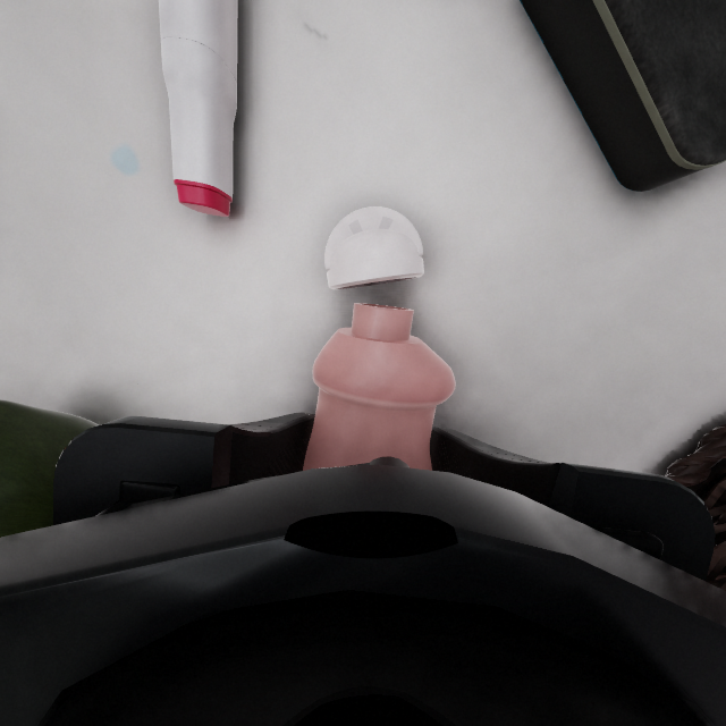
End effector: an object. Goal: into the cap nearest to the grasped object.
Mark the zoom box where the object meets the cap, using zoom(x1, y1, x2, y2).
zoom(240, 230, 490, 480)
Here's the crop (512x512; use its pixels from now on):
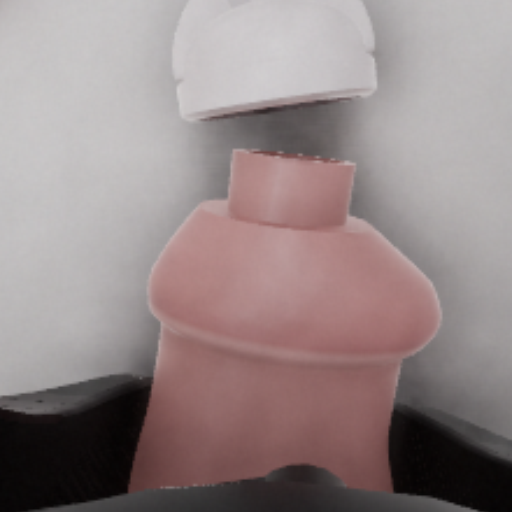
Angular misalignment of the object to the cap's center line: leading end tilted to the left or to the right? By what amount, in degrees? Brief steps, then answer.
Leading end at (294, 156)
50 mm back along its center line: (256, 438)
If it were straight, that would be at (325, 438)
The difference has a component of 68.5 px to the left
At about 5.55 px/mm, that's 68.5 / 5.55 = 12.3 mm
Its rear end leans asin(12.3 / 50) = 14° that way, so its leading end points to the right
=> right, 14°
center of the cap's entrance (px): (277, 109)
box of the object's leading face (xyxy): [233, 148, 356, 164]
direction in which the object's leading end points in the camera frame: [0.11, -0.96, -0.27]
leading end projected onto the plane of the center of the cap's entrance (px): (288, 107)
